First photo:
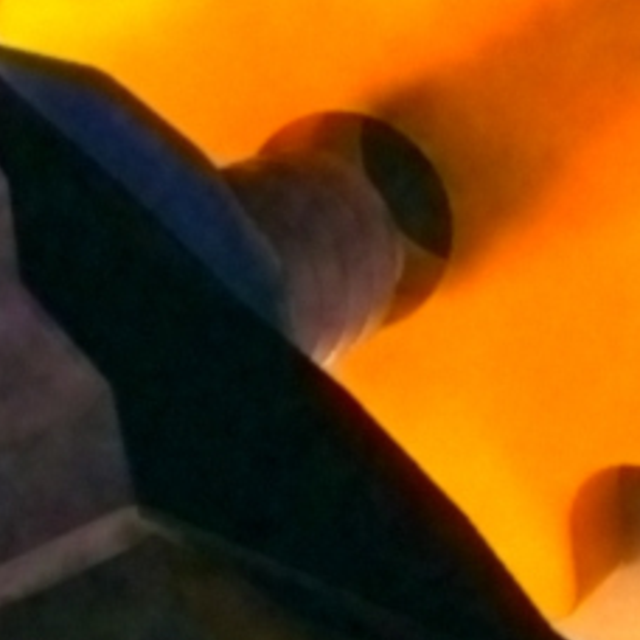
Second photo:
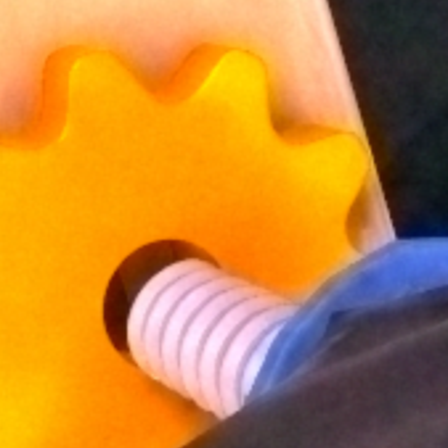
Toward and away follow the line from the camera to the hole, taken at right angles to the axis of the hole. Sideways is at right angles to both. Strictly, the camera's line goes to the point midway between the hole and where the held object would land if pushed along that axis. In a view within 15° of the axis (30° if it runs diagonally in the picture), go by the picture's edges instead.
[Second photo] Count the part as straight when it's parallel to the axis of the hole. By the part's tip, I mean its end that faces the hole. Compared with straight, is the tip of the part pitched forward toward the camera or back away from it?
The tip is pitched forward toward the camera.

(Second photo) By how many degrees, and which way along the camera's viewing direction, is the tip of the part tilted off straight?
5° toward the camera
